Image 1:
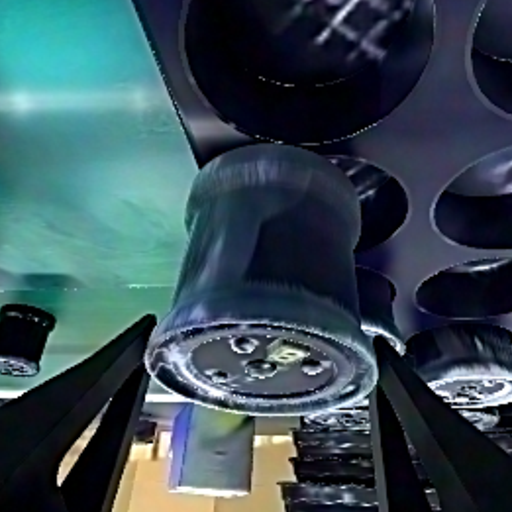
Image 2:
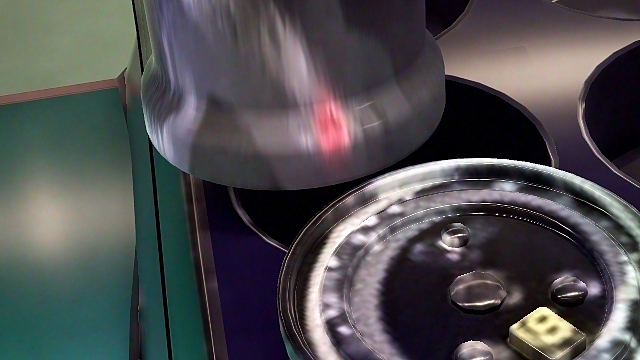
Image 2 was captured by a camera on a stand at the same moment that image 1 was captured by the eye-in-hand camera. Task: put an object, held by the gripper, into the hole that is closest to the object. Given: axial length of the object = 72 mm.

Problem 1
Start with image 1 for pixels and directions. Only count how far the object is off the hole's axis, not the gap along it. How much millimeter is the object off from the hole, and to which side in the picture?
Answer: 22 mm to the left
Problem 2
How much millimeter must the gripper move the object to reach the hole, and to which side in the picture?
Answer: 22 mm to the right
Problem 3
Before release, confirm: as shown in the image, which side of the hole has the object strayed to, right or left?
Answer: Left
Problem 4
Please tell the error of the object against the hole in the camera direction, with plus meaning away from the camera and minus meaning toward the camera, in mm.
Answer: -12 mm
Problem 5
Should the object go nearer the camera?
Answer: No
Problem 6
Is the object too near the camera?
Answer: Yes
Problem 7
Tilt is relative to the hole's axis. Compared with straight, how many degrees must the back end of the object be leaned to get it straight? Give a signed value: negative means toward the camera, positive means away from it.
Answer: +5.3°
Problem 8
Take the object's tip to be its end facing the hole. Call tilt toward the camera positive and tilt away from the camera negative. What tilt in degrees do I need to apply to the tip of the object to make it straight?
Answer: +5.3°
